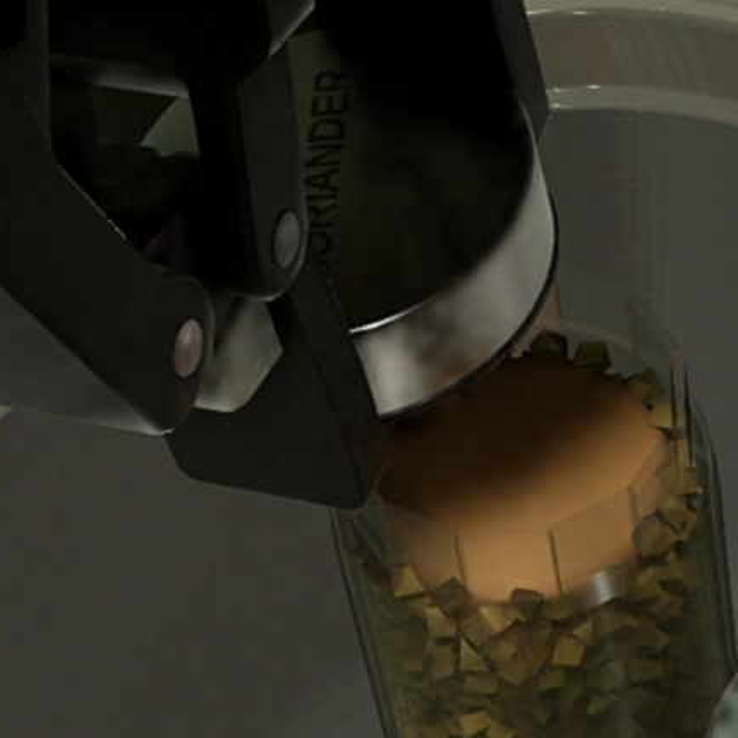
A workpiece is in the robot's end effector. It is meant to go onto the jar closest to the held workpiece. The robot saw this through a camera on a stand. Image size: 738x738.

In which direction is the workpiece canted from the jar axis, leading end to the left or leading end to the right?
Right

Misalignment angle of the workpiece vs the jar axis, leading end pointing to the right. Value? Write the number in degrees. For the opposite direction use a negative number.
3

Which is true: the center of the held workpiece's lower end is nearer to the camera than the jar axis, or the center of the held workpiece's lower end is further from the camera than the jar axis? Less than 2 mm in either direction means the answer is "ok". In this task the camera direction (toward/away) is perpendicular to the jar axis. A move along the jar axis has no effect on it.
Further

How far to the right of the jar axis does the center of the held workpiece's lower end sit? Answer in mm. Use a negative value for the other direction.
-13.1

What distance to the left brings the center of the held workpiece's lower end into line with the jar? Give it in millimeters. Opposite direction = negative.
-13.1

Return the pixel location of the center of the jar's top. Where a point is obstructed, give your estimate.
[505, 396]

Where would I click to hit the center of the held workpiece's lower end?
[350, 268]

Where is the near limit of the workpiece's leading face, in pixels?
[380, 428]

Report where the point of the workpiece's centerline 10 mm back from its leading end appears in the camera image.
[331, 204]

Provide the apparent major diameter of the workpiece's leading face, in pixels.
424

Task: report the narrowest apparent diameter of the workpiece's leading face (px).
309

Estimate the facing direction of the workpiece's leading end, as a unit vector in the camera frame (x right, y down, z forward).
[0.23, 0.59, 0.78]

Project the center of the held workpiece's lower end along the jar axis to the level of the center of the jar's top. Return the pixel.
[357, 296]

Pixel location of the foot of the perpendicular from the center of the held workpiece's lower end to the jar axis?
[500, 368]
